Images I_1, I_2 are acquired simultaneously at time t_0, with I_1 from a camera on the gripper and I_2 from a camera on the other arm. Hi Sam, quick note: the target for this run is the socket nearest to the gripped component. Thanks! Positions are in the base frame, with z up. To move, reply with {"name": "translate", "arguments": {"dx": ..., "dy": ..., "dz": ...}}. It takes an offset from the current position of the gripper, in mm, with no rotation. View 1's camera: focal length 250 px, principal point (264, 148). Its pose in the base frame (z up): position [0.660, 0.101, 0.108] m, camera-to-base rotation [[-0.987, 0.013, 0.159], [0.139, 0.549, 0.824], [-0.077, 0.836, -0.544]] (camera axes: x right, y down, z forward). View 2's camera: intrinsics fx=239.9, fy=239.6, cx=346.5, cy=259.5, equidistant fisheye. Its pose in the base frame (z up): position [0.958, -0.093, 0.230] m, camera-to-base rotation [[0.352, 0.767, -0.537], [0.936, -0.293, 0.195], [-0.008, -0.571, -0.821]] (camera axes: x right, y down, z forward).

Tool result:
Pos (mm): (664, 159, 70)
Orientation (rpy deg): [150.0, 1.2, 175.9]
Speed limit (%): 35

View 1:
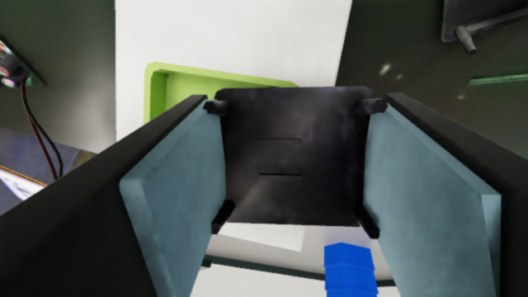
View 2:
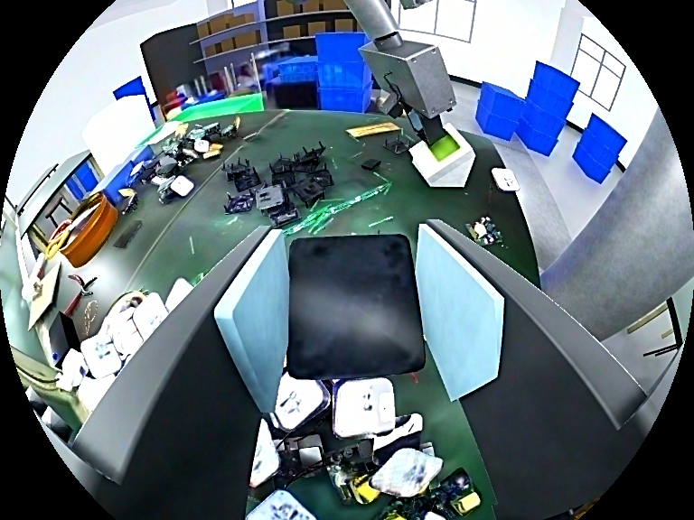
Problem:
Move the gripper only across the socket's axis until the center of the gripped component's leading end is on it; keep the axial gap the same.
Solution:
{"name": "translate", "arguments": {"dx": 27, "dy": -2, "dz": -2}}
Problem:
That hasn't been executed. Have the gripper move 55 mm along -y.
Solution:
{"name": "translate", "arguments": {"dx": 0, "dy": -55, "dz": 0}}
